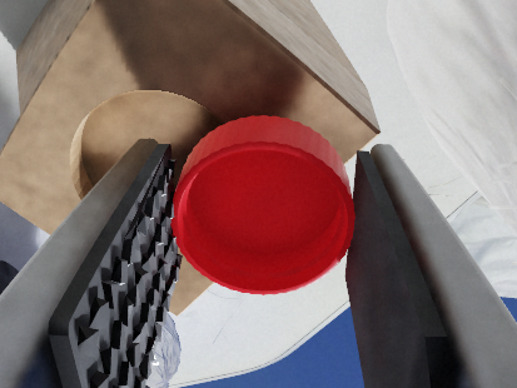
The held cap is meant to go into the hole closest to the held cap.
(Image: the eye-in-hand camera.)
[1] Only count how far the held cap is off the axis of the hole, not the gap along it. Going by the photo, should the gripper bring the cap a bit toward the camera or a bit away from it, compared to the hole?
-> A bit away from the camera, 7.3 mm.

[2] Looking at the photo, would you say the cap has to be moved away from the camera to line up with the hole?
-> Yes

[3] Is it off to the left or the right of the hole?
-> right

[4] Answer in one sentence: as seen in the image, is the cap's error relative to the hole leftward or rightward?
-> Its error is rightward.
